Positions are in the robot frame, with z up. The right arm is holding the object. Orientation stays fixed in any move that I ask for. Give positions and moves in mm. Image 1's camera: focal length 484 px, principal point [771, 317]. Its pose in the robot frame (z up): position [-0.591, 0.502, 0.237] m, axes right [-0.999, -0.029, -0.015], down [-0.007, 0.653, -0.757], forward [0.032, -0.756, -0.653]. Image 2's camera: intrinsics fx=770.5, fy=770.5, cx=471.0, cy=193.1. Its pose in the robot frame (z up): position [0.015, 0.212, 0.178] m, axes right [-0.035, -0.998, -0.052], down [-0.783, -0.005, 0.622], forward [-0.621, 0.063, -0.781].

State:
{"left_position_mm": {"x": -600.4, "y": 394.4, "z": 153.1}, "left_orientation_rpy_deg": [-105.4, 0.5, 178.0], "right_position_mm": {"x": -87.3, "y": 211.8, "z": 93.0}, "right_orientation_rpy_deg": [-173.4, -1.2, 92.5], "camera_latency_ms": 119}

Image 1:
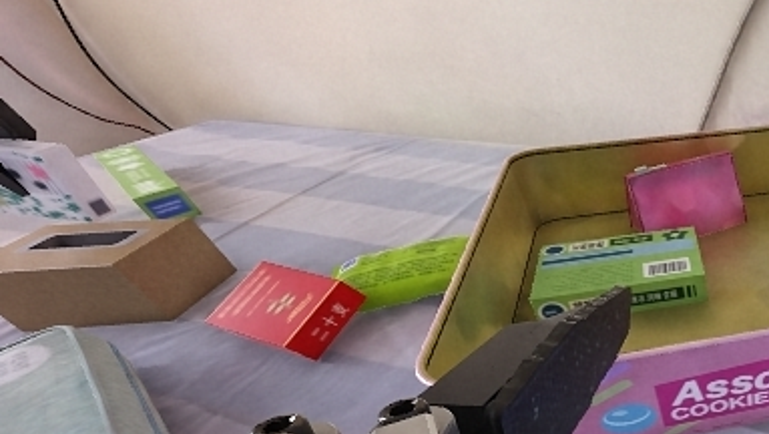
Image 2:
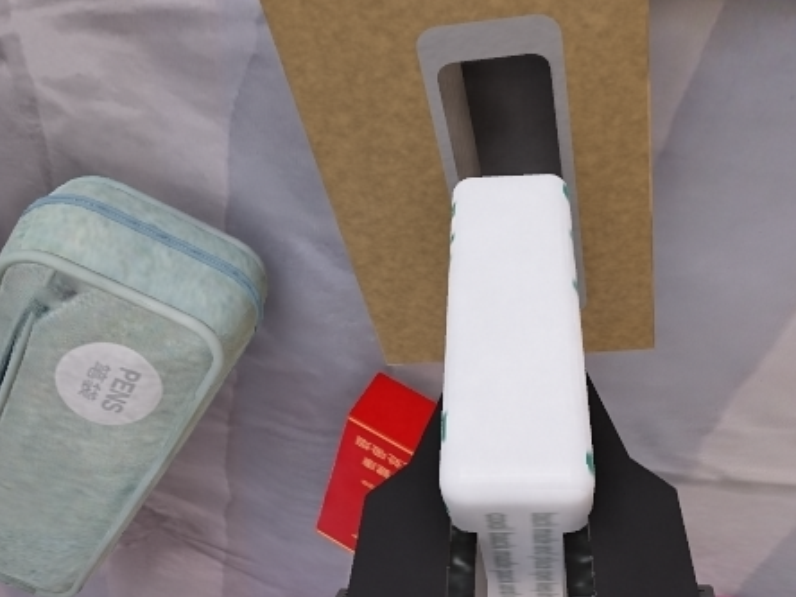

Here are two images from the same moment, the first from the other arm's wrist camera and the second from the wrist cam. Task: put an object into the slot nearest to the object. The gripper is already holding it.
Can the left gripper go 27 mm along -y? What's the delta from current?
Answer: {"x": 0.0, "y": -27.0, "z": 0.0}
